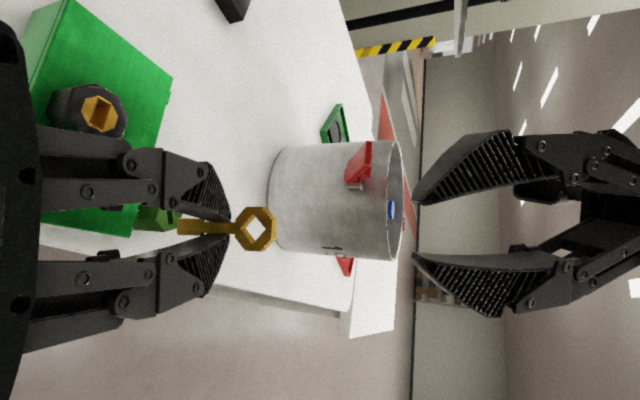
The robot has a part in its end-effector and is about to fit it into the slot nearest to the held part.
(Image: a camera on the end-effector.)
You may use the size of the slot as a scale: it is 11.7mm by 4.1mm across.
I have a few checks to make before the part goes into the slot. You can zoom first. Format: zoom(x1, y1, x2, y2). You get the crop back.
zoom(140, 170, 240, 270)
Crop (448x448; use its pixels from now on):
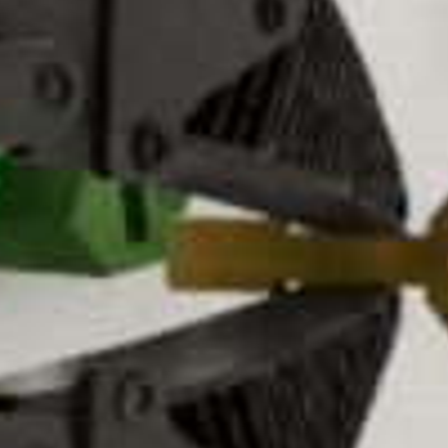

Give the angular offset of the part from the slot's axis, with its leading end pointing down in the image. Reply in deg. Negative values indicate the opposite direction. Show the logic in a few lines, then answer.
Leading end at (168, 252)
50 mm back along its center line: (442, 260)
If it were straight, that would be at (443, 270)
The difference has a component of 10.0 px up in the image
At about 7.41 px/mm, that's 10.0 / 7.41 = 1.3 mm
Its tail end leans asin(1.3 / 50) = 1° that way, so its leading end points down in the image
So: 1

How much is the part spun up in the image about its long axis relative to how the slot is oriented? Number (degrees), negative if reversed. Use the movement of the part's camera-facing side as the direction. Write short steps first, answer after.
Across its leading end, its midline runs from (167, 287) to (169, 218)
Matched to the slot, that would run from (173, 285) to (163, 219)
So it's rolled about 13° up in the image
So: 13

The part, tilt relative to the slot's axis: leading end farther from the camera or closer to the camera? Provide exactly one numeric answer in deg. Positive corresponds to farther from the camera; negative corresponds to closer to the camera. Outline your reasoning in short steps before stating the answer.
If it were straight, the part would be seen about 43° from end-on
It's seen about 42° from end-on
Its tail end leans 43 - 42 = 1° closer to the camera, so its leading end points farther from the camera
So: 1

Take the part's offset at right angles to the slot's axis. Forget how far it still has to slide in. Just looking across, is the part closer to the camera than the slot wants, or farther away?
closer

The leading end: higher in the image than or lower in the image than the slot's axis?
Lower

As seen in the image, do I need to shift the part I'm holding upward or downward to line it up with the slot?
upward

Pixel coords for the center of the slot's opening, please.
(134, 206)

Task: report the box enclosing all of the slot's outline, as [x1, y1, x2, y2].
[118, 167, 150, 246]

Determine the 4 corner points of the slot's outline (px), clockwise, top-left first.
(118, 172), (140, 167), (150, 240), (128, 246)

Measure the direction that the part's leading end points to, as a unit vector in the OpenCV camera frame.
[-0.92, 0.01, 0.38]

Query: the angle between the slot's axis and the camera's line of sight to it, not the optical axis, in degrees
42

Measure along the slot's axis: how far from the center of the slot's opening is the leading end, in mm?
10.9 mm

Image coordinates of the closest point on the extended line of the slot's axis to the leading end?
(187, 209)

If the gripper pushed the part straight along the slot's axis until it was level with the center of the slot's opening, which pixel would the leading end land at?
(114, 249)
